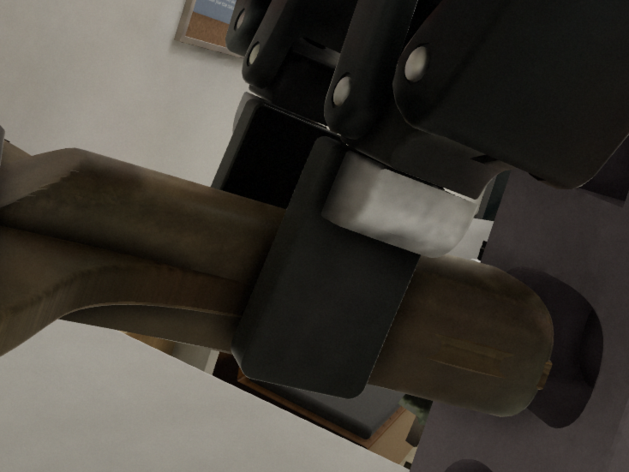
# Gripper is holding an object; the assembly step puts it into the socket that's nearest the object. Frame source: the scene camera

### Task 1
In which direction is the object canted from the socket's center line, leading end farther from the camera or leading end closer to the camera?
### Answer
Closer
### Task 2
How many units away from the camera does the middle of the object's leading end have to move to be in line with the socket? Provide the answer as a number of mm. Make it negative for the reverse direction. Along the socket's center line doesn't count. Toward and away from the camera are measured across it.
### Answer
-1.9
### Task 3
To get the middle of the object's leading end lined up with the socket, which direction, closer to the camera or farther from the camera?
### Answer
Closer
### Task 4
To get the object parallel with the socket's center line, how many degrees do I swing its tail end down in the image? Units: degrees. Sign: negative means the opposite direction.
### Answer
4
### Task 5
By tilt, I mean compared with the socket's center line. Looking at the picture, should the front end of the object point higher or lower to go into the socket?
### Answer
higher
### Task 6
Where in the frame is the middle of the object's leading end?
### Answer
x=499, y=338
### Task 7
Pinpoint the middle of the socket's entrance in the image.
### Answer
x=535, y=342
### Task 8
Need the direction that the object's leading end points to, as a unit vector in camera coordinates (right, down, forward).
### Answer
[0.85, 0.31, 0.42]
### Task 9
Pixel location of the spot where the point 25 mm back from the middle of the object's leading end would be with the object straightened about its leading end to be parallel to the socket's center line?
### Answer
x=401, y=324
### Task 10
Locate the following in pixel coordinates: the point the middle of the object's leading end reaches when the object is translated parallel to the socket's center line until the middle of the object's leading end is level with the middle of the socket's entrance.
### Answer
x=528, y=343
